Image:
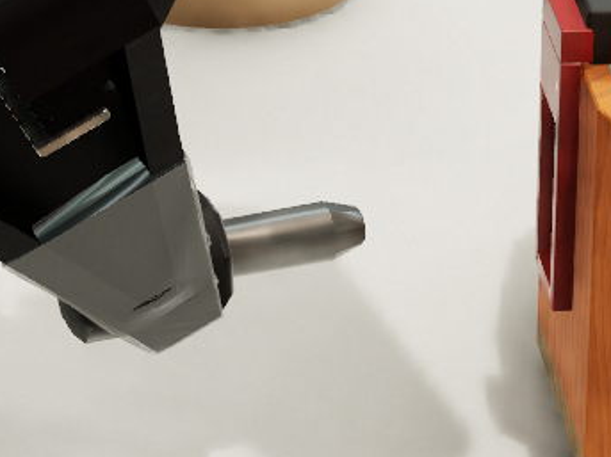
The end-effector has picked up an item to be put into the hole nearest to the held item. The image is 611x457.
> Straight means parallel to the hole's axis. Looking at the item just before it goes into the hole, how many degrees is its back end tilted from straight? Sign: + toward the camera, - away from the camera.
+10°
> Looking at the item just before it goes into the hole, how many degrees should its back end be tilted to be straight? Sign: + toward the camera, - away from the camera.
-10°
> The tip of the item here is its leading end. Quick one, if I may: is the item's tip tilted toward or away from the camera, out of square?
Away
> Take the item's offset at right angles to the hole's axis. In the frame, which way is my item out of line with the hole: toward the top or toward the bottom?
bottom
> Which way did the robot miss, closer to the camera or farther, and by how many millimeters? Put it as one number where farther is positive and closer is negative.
+7 mm
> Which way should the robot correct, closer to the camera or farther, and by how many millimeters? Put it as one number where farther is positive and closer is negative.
-7 mm
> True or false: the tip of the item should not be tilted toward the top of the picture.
True
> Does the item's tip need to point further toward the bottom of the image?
Yes
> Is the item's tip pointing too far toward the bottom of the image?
No
